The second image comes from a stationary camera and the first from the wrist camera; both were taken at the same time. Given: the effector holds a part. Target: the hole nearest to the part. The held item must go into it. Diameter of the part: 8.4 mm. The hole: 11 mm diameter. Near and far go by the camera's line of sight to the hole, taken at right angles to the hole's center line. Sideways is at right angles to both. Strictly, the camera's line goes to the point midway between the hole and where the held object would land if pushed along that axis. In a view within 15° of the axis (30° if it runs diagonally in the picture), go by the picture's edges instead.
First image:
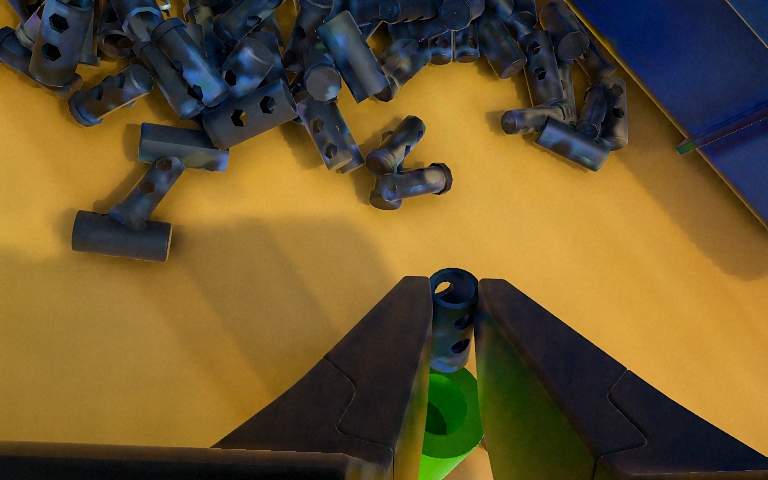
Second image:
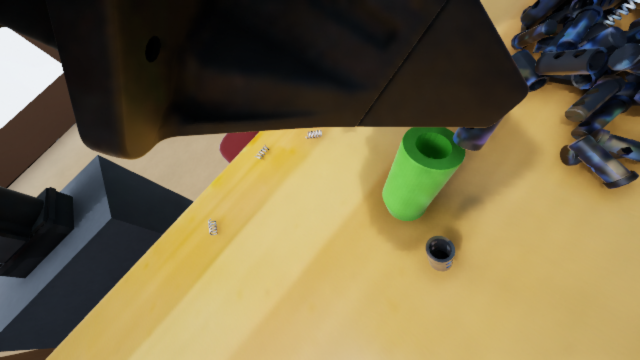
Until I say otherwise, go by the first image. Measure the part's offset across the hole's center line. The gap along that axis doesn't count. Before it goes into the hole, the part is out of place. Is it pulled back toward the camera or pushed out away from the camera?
Pushed out

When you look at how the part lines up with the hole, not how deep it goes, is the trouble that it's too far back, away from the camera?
Yes

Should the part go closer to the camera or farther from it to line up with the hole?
Closer

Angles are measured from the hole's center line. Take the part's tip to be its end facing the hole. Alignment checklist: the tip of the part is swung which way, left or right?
right

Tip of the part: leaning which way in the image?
Right

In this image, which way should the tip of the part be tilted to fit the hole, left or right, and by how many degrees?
Left, 16 degrees
